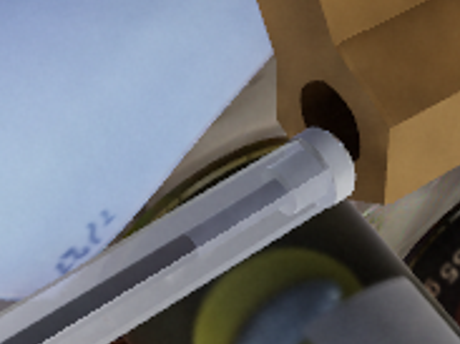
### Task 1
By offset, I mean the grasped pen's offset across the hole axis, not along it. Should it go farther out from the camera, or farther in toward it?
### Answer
Farther out from the camera, 2 mm.

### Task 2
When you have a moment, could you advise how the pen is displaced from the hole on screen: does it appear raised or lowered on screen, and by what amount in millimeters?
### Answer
Lowered, 3 mm

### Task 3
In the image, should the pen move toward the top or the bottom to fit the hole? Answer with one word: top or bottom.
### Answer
top

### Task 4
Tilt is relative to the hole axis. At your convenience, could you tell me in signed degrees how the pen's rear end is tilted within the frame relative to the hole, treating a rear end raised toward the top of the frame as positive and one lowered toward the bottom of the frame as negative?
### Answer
-3°
